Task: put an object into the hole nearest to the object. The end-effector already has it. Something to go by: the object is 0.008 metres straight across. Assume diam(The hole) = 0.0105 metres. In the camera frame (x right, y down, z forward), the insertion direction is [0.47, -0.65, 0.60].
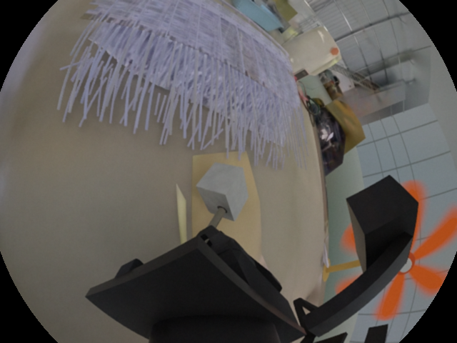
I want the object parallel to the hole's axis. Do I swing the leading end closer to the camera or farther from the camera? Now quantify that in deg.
Unclear from this view: probably between 17 deg closer and 16 deg farther. I'd look again from closer, or from another side.
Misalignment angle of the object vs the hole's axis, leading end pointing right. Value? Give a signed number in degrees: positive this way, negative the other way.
-1
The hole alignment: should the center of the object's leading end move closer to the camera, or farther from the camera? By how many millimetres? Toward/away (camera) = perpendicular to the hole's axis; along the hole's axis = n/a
Hard to tell from this view: somewhere between 4.0 mm farther and 15.0 mm farther. I'd look again from closer, or from another side.
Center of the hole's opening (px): (222, 209)
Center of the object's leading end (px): (222, 210)
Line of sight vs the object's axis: 61 deg
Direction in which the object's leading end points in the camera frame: [0.43, -0.61, 0.66]
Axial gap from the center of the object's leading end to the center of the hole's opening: 3.4 mm
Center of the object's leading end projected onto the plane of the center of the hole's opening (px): (223, 207)
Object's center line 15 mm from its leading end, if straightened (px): (214, 221)
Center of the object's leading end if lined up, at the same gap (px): (220, 212)
